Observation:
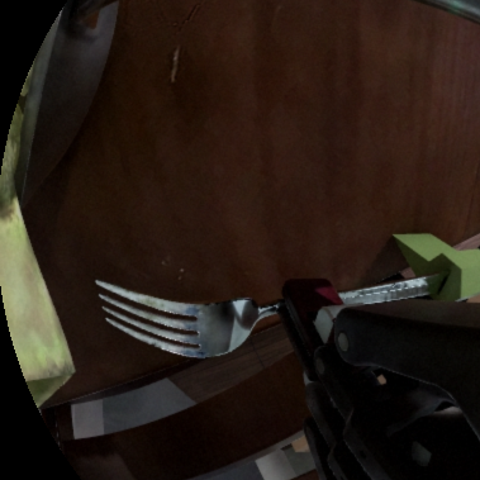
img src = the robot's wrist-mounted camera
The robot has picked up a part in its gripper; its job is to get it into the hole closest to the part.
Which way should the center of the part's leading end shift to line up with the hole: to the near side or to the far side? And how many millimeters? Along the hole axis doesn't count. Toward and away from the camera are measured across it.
1.5 mm to the far side
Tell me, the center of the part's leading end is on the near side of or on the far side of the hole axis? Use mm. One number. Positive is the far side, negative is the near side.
-1.5
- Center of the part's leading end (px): x=442, y=280
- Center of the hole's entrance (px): x=441, y=280
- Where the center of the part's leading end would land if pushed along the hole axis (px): x=443, y=280
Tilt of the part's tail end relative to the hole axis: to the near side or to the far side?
Near side
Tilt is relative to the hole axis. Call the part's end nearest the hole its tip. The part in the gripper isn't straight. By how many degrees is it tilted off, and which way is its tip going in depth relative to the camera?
5°, tip away from the camera
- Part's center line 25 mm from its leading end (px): x=418, y=285
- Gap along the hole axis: 1.2 mm
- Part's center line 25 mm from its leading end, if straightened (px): x=415, y=286
